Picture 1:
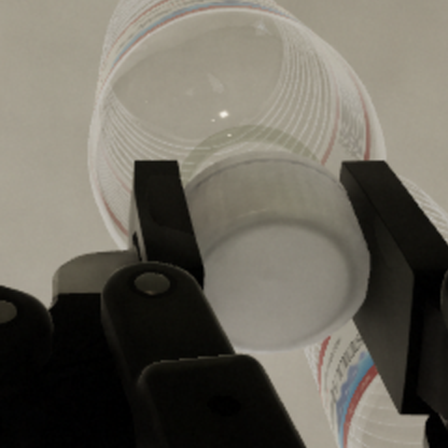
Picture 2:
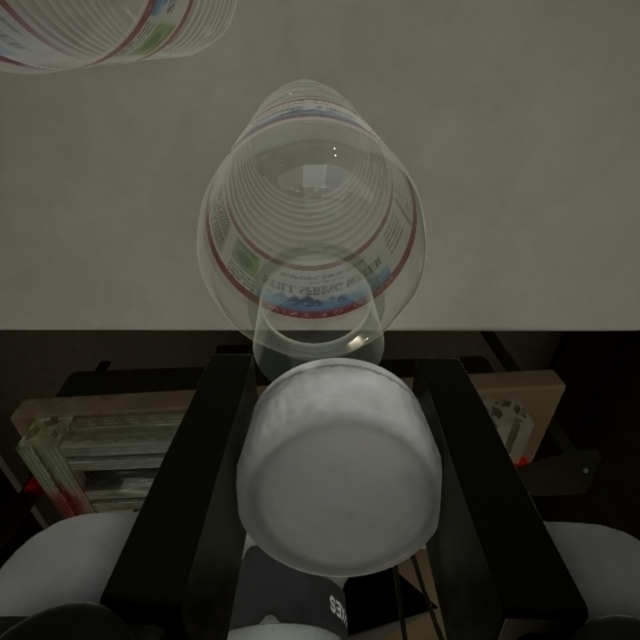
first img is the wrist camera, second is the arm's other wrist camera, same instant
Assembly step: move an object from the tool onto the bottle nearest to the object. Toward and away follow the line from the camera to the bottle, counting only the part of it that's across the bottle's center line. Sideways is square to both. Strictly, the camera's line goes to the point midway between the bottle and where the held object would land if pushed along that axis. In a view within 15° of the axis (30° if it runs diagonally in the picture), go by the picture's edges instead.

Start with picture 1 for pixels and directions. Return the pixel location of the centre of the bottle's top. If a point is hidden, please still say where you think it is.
[251, 204]
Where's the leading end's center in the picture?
[259, 225]
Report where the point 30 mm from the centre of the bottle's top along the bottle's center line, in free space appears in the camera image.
[274, 264]
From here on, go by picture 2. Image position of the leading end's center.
[337, 435]
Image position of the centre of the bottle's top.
[316, 309]
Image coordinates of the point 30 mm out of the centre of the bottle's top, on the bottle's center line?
[323, 416]
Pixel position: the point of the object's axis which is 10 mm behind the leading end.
[338, 478]
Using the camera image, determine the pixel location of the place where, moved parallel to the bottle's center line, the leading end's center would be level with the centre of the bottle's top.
[327, 331]
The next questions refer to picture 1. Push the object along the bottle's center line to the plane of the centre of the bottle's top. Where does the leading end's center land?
[239, 173]
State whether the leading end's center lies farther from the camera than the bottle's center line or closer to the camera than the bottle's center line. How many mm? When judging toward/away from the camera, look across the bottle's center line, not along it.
6.3 mm closer
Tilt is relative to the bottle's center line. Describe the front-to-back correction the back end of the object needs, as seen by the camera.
Leaning toward the camera
